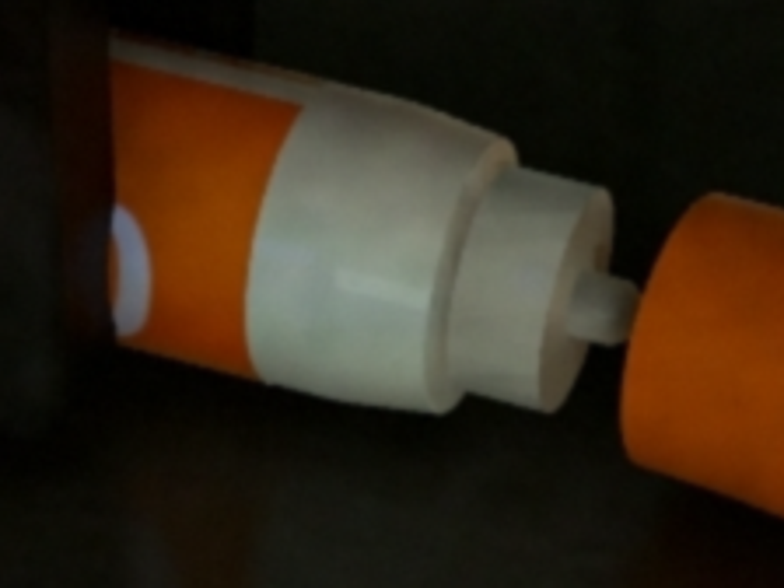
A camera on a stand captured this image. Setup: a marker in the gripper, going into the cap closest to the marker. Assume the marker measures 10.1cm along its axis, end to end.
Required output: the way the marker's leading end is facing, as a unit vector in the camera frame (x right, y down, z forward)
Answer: [0.95, 0.27, -0.19]

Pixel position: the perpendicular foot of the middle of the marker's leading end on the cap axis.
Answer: (643, 319)

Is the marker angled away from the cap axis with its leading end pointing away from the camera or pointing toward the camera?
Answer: away

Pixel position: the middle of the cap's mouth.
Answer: (680, 330)

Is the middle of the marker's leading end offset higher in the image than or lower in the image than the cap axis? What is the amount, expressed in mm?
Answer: 0 mm

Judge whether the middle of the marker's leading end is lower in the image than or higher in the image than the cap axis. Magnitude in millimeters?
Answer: 0 mm

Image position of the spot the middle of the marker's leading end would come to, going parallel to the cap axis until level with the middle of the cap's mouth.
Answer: (680, 329)

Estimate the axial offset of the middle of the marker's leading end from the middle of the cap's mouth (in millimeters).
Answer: 2 mm

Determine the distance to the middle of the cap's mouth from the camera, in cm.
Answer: 16.1 cm

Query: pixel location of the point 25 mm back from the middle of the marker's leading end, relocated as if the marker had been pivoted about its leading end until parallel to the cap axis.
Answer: (249, 204)

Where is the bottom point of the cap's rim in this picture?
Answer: (644, 453)

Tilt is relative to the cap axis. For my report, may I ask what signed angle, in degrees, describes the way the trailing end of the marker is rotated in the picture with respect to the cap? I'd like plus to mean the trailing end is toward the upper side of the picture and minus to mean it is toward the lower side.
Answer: -2°

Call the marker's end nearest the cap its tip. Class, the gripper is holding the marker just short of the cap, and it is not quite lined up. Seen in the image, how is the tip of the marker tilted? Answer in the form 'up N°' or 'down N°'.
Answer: up 2°

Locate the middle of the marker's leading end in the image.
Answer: (643, 319)

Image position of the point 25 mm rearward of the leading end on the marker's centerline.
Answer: (223, 212)

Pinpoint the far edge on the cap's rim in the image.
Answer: (717, 341)

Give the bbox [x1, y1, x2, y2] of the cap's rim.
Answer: [626, 206, 731, 452]
